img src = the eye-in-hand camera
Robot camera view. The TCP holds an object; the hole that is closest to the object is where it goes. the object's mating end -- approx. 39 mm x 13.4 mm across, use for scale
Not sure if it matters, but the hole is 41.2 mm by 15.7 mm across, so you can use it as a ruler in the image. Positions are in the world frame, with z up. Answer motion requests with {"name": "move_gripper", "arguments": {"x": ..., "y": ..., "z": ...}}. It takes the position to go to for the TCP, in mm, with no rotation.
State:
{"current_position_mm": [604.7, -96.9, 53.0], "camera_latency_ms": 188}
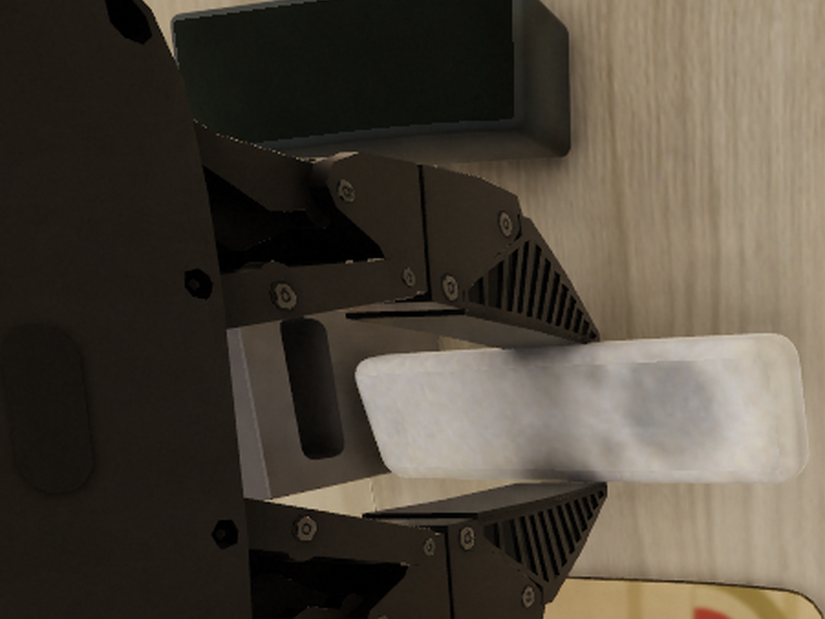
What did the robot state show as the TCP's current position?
[604.7, -96.9, 53.0]

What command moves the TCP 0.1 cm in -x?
{"name": "move_gripper", "arguments": {"x": 603.7, "y": -96.9, "z": 53.0}}
